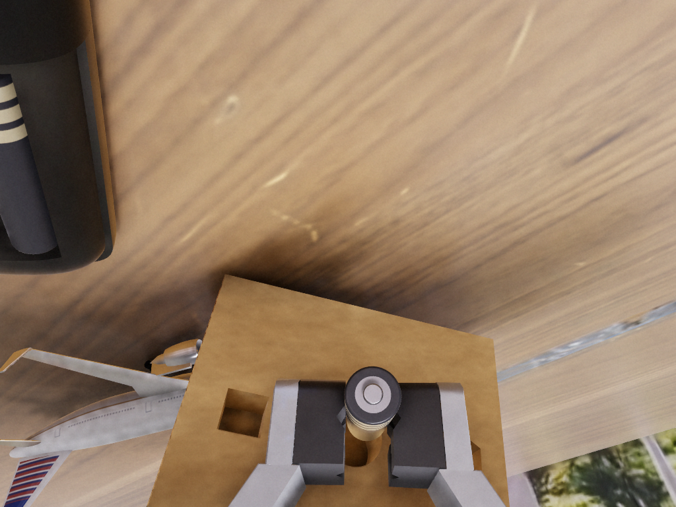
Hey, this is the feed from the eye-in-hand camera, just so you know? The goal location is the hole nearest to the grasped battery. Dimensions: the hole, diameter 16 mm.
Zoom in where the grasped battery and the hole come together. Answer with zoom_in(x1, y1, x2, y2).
zoom_in(260, 307, 460, 507)
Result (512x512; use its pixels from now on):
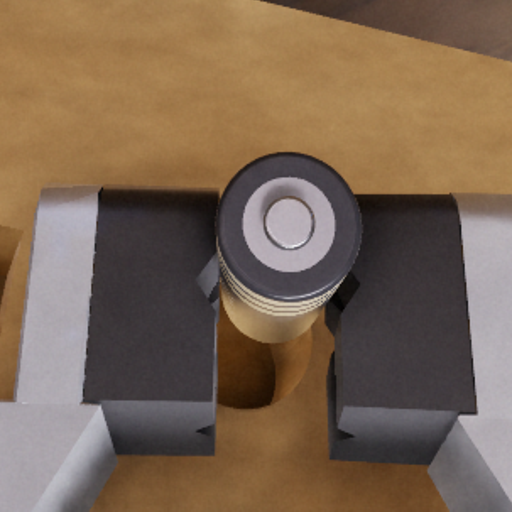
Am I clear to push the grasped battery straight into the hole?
Not yet. Tilt the grasped battery's rear end 15.1° right and 14.6° up in the image, pivoting on its leading end. Then guide it straight in.
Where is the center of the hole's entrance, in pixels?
(239, 329)
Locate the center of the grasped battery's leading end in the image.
(272, 289)
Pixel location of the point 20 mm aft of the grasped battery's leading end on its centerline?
(278, 265)
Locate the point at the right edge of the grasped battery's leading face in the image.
(322, 292)
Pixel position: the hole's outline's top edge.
(238, 256)
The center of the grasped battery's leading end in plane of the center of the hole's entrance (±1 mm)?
No
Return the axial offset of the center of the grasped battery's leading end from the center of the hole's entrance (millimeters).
10.0
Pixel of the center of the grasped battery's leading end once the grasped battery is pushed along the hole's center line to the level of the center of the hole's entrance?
(245, 322)
